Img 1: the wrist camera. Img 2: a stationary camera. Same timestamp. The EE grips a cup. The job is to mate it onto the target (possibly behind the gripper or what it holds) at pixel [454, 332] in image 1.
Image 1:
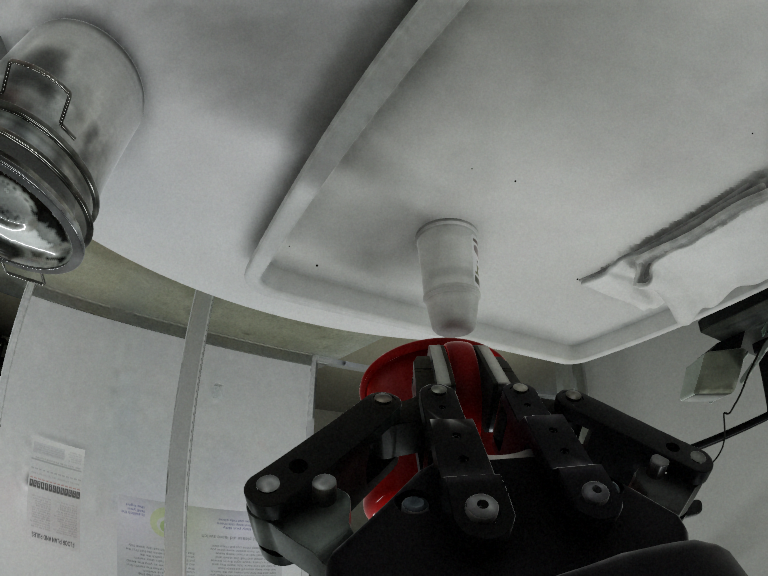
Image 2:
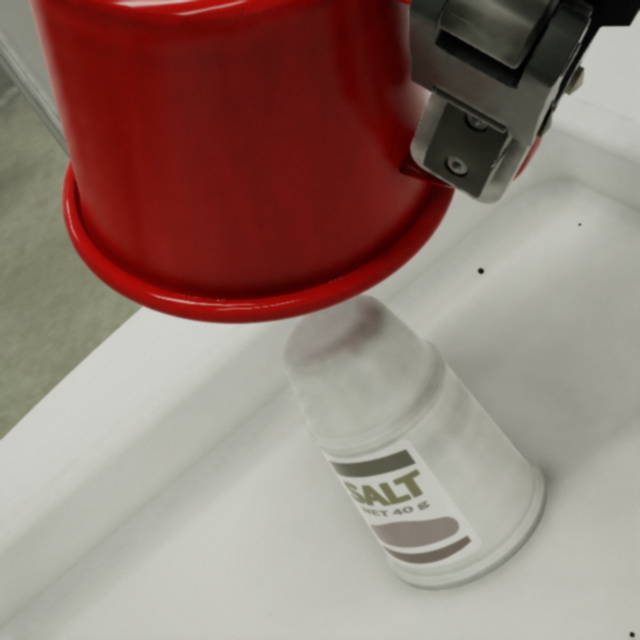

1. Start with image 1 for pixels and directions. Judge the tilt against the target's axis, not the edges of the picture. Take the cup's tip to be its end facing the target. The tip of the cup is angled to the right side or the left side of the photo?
It is angled to the left side.
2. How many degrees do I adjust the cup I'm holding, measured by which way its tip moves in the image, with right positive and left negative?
4°
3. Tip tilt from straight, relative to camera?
27° away from the camera.
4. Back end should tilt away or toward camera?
away
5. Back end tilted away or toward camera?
toward
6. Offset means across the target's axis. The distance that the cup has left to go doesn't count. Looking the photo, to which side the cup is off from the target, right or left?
Left
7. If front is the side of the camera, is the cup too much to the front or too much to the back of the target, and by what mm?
Too much to the back, 1.4 mm.
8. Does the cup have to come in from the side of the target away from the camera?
Yes
